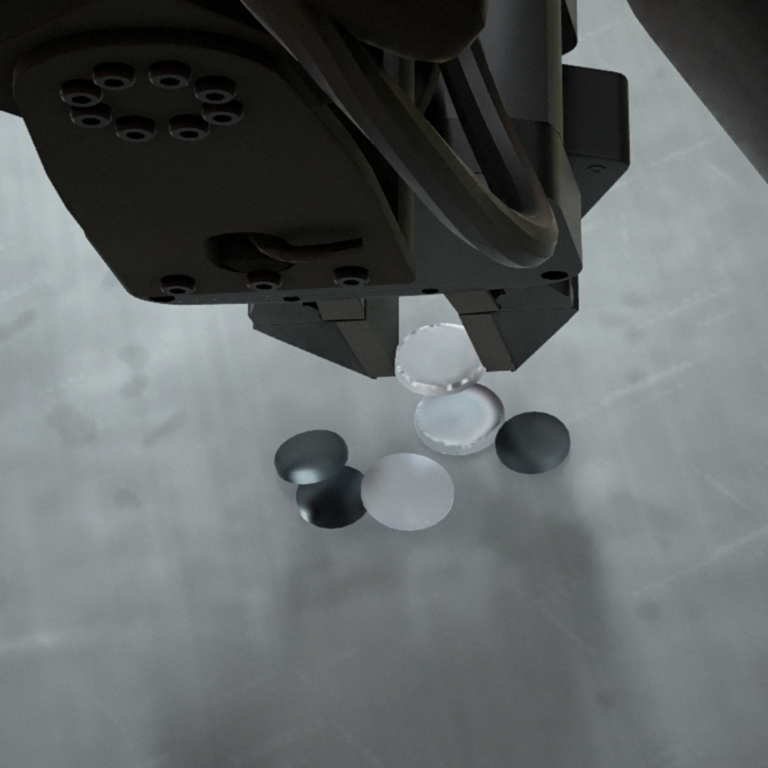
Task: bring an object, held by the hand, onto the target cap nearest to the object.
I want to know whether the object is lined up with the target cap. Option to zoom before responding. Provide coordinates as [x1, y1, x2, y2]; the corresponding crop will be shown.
[260, 310, 580, 630]
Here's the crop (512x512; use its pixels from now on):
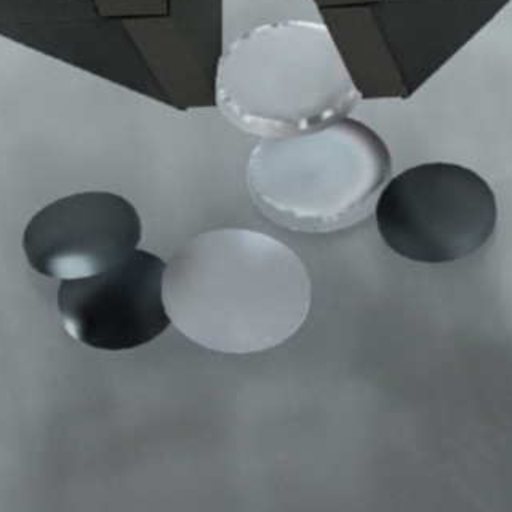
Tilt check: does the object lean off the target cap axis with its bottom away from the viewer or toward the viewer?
toward
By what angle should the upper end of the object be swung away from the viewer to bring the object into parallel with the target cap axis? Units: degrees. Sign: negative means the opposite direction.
-4
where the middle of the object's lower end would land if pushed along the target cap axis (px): (306, 224)
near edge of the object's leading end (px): (295, 137)
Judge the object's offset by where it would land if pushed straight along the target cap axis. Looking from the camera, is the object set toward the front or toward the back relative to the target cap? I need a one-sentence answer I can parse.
It is set toward the front.
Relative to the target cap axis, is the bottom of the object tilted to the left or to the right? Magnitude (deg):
0°
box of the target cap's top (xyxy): [246, 110, 391, 218]
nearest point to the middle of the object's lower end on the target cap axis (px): (302, 25)
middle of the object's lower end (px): (289, 85)
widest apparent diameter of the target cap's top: 145 px
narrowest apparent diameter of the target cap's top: 108 px
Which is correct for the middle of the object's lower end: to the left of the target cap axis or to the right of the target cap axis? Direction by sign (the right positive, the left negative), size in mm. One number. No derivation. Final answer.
-2.5
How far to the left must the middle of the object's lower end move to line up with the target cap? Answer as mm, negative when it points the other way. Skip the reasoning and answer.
-2.5
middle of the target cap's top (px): (318, 164)
